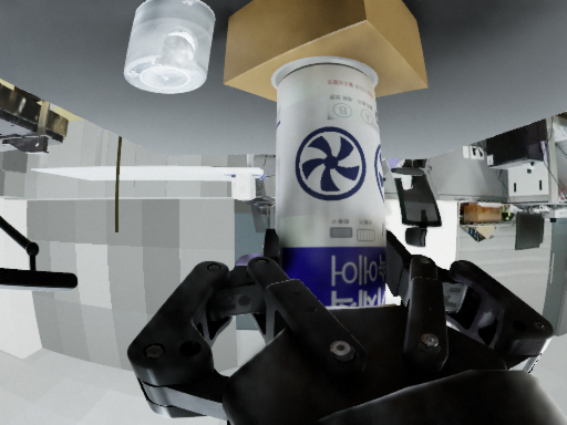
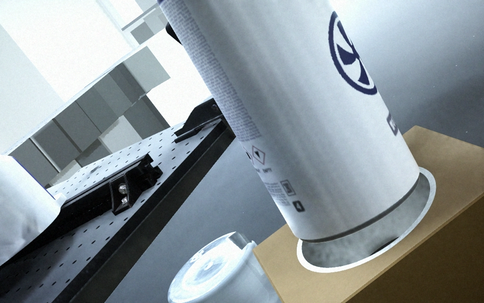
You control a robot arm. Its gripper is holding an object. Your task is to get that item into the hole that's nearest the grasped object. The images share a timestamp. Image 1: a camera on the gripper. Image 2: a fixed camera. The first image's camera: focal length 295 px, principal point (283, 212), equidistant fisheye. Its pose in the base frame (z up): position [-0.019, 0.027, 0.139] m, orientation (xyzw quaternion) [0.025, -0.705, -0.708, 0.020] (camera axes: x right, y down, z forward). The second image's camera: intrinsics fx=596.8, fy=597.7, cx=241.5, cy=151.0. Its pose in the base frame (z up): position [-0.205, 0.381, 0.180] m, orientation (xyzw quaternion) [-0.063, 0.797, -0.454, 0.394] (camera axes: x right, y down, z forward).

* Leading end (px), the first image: (325, 89)
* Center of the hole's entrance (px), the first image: (324, 82)
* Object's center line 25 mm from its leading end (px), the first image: (327, 124)
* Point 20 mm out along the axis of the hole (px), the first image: (325, 111)
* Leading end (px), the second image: (357, 204)
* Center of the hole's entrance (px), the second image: (362, 215)
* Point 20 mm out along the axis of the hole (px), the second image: (338, 180)
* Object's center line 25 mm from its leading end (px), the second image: (329, 155)
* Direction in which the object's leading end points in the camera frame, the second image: [0.50, 0.85, 0.17]
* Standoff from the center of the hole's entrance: 5.6 mm
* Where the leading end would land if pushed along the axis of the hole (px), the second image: (363, 213)
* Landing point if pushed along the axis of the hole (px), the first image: (325, 81)
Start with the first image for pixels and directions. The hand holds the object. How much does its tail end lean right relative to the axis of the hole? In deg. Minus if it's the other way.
+1
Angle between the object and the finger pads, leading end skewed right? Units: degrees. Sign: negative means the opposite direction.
-1
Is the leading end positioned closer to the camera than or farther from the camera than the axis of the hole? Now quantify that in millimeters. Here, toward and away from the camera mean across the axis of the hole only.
1.1 mm closer
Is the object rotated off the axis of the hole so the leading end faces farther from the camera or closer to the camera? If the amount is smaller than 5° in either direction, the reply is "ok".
Farther
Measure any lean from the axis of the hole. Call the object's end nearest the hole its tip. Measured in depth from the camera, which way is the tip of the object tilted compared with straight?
Away from the camera
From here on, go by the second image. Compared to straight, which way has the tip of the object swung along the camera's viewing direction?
Toward the camera
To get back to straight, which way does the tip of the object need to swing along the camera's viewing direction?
Away from the camera
